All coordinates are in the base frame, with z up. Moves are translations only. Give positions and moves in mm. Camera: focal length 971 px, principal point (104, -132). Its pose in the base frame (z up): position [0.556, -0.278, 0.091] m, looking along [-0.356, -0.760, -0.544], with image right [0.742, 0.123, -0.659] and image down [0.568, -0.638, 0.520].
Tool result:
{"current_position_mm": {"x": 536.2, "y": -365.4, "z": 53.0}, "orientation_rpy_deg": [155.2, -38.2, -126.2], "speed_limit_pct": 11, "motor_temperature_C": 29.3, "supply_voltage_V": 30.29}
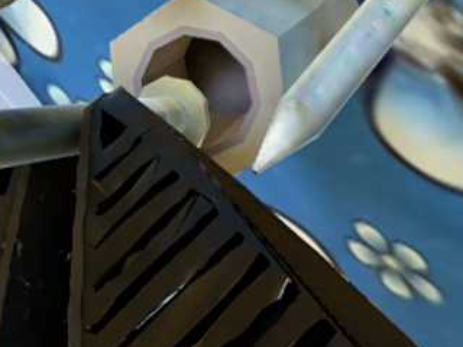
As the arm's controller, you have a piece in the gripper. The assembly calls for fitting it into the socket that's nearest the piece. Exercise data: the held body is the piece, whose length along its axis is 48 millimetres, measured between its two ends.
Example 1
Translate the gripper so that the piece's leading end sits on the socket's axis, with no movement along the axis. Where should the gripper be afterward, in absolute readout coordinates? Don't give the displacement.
{"x": 536.0, "y": -363.1, "z": 50.8}
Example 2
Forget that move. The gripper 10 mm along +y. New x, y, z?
{"x": 536.2, "y": -355.4, "z": 53.0}
